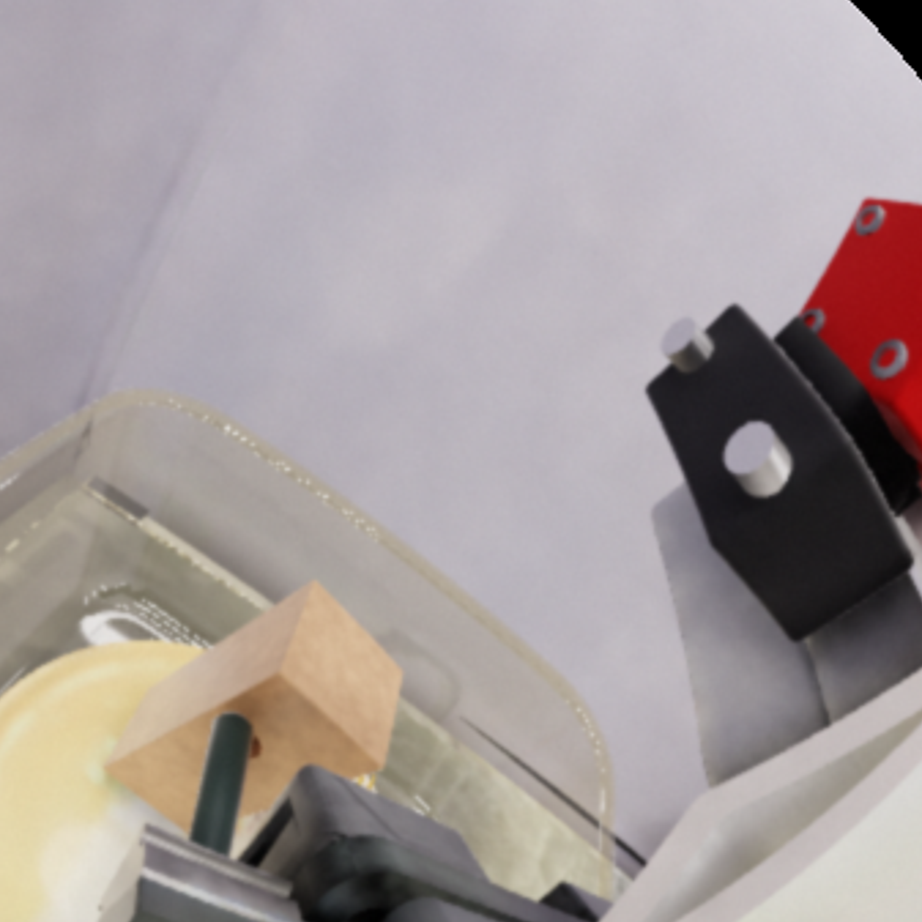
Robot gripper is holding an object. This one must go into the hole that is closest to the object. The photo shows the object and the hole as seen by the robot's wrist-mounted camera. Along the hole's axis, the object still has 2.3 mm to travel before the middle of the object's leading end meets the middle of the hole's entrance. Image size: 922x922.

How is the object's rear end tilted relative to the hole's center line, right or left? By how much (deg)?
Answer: Right, 9.4°

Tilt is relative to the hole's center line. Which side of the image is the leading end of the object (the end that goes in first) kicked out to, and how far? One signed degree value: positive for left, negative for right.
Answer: 9.4°

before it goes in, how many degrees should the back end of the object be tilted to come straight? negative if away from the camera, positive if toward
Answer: -3.7°

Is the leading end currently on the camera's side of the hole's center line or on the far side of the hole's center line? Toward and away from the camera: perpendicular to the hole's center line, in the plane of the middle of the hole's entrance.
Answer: Camera's side

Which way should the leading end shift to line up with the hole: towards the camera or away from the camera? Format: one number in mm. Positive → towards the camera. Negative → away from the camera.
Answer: -13.3
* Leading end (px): (235, 719)
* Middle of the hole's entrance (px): (234, 741)
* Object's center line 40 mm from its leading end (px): (213, 828)
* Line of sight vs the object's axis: 48.5°
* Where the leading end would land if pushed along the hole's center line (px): (237, 714)
